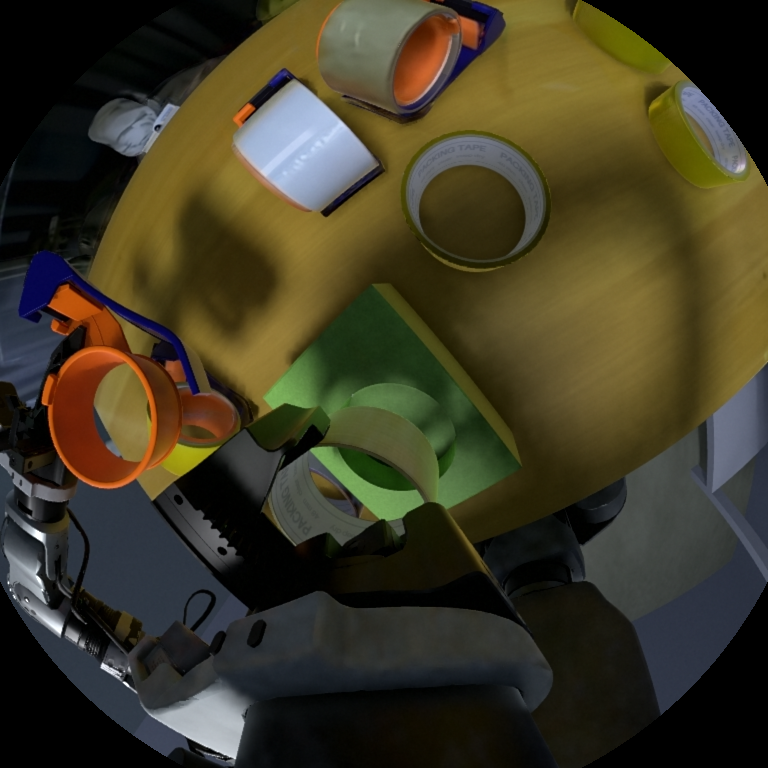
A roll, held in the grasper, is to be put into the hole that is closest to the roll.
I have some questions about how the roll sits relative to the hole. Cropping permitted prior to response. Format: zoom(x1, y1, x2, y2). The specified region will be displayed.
zoom(240, 270, 530, 560)
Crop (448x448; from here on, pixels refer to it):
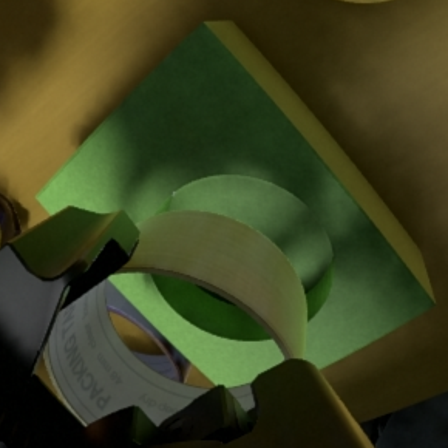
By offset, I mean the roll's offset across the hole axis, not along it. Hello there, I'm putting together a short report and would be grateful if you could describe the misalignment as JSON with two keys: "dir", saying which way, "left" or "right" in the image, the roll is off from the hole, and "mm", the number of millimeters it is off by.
{"dir": "left", "mm": 6}
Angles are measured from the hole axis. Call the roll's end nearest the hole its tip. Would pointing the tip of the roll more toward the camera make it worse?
No
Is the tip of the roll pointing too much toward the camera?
No
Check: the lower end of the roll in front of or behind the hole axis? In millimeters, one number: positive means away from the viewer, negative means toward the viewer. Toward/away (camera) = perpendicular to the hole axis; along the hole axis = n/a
5
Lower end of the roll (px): (198, 310)
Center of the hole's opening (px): (236, 266)
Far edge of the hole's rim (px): (206, 332)
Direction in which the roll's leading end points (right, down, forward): [0.19, -0.25, 0.95]
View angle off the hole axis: 33°
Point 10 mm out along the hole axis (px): (231, 278)
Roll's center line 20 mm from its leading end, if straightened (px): (182, 344)
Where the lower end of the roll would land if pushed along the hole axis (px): (218, 269)
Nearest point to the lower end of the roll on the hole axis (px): (219, 308)
